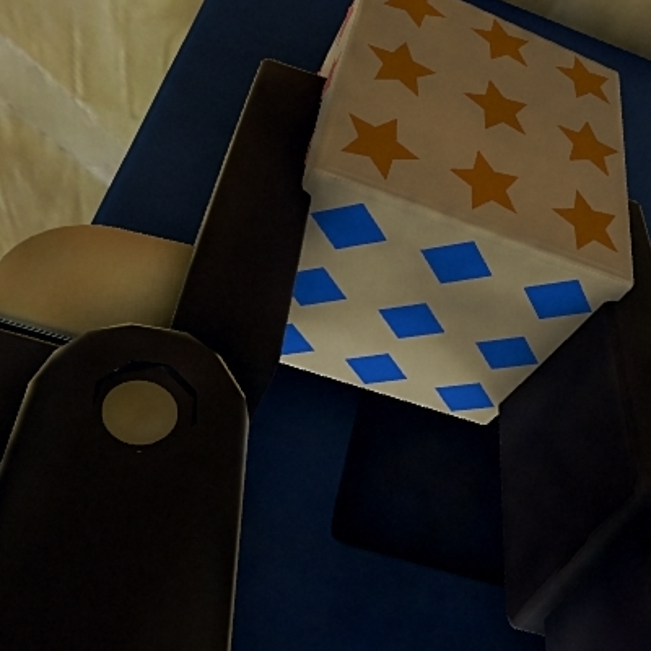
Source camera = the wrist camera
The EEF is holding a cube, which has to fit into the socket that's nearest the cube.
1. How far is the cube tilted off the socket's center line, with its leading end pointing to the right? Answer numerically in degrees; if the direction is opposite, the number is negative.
-5
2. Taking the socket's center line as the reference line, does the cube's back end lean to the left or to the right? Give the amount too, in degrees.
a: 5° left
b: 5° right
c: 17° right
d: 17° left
b
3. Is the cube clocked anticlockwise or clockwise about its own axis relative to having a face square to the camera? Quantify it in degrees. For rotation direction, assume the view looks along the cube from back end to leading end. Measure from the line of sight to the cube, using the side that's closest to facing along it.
21° anticlockwise
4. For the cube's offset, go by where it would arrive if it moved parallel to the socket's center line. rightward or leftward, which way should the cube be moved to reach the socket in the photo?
rightward
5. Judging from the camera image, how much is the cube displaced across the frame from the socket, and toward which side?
17.3 mm toward the left
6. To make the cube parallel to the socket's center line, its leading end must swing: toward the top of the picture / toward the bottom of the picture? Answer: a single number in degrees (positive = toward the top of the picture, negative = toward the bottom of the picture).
+7
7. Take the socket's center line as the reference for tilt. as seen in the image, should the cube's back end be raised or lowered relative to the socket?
it should be lowered.
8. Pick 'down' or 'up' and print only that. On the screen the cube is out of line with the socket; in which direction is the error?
up
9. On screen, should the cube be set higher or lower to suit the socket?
lower
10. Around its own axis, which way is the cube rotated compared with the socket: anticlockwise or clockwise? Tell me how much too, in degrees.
1° anticlockwise
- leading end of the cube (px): [376, 277]
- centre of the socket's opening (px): [487, 434]
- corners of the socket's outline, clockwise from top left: [387, 277], [612, 352], [602, 614], [326, 539]
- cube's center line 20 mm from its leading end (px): [450, 176]
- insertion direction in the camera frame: [-0.35, 0.56, 0.75]
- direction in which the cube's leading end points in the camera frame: [-0.42, 0.63, 0.65]
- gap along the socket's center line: 8.9 mm
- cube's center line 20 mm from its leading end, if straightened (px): [435, 191]
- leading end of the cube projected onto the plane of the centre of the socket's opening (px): [355, 308]
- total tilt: 8°
